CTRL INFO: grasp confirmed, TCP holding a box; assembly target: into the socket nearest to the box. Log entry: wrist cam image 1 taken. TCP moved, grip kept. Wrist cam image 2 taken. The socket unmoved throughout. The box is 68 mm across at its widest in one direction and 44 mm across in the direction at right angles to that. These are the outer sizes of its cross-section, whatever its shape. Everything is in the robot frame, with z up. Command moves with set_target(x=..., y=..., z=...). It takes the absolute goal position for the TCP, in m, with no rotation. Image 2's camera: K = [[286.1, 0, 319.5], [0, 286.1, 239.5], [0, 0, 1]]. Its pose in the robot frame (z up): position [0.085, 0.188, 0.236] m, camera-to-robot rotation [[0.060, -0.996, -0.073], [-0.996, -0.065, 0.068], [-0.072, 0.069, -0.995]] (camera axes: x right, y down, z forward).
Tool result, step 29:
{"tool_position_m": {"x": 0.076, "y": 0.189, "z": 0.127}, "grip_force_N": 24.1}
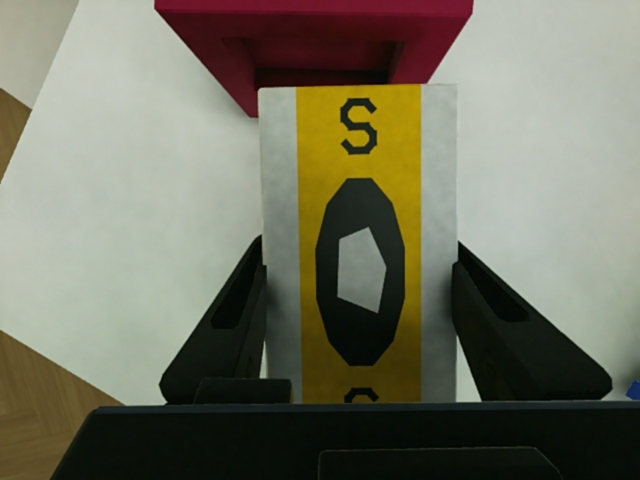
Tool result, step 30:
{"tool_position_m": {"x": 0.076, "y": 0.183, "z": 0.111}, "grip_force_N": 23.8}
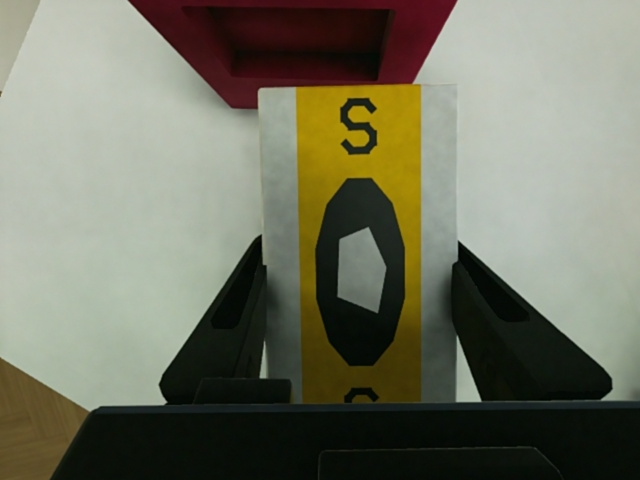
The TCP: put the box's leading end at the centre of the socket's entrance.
set_target(x=0.098, y=0.207, z=0.112)

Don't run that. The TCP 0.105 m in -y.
set_target(x=0.076, y=0.078, z=0.111)
